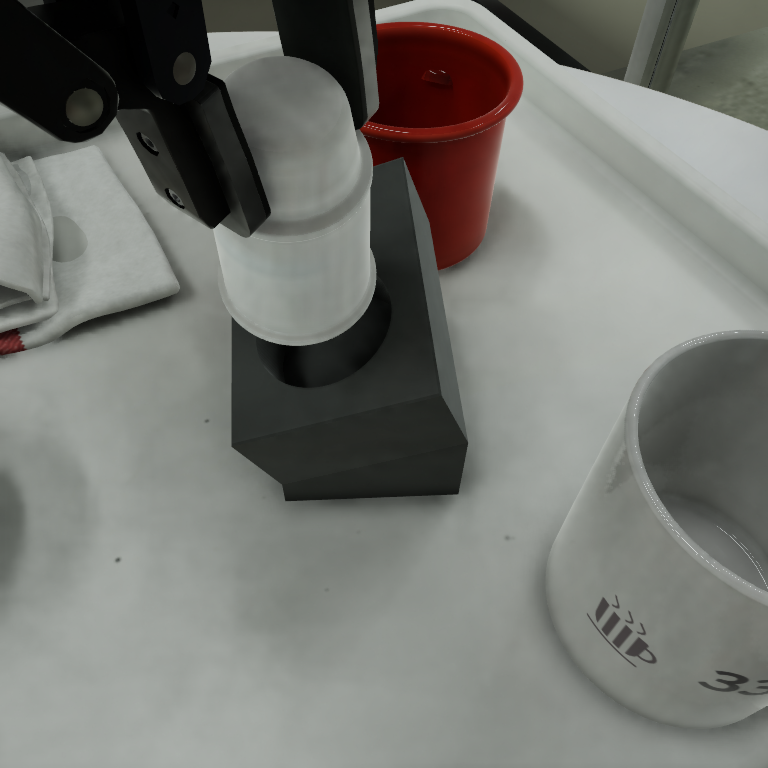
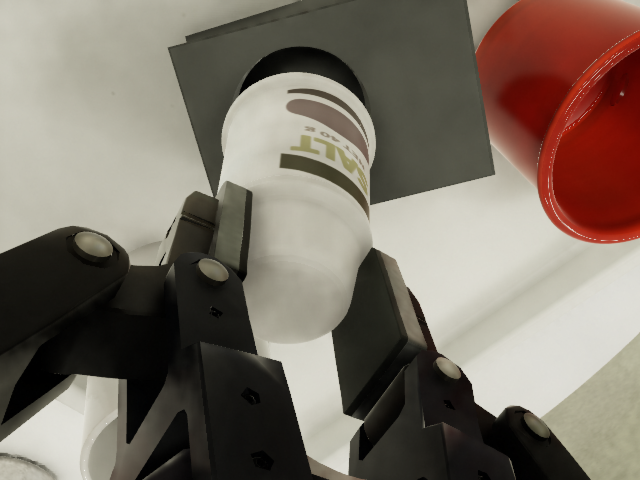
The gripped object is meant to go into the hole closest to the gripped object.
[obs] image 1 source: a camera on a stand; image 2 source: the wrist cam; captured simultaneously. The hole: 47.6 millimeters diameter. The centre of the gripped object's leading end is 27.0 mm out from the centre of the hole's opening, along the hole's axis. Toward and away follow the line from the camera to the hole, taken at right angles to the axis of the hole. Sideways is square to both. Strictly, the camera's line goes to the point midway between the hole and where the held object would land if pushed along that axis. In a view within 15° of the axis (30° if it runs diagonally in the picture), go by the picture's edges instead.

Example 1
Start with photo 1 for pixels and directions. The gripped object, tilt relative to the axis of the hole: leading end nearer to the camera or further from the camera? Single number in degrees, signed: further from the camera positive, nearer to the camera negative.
15.9

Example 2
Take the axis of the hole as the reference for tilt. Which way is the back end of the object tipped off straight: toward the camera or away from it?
The back end is tipped toward the camera.

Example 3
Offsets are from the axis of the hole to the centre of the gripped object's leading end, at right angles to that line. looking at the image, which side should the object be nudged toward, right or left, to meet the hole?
left

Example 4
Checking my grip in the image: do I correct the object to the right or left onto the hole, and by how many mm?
Left, 2.4 mm

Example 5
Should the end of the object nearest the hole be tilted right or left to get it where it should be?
right

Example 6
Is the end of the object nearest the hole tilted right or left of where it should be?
left

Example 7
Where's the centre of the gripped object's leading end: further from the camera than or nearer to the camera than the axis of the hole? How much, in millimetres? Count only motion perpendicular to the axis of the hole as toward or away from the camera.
2.7 mm nearer

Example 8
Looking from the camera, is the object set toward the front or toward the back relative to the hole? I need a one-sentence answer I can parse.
It is set toward the front.
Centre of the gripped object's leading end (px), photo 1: (298, 275)
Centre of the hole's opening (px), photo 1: (322, 322)
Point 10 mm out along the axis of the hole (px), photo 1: (310, 305)
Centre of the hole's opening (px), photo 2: (301, 119)
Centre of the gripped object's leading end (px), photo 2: (298, 143)
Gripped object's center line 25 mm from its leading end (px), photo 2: (294, 190)
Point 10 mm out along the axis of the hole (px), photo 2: (300, 123)
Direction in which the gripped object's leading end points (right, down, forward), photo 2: [0.02, -0.63, 0.77]
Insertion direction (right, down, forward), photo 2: [-0.02, -0.30, 0.95]
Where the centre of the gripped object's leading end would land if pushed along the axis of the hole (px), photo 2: (299, 130)
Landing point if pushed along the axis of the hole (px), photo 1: (332, 323)

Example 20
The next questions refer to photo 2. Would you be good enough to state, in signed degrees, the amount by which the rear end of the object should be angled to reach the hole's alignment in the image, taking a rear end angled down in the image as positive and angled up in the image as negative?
-21.6°

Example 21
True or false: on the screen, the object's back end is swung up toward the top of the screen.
False

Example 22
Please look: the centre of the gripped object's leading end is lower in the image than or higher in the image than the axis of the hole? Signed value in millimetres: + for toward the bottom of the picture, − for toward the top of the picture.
3.6

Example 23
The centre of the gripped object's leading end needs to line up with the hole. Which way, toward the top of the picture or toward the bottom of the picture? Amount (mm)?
3.6 mm up
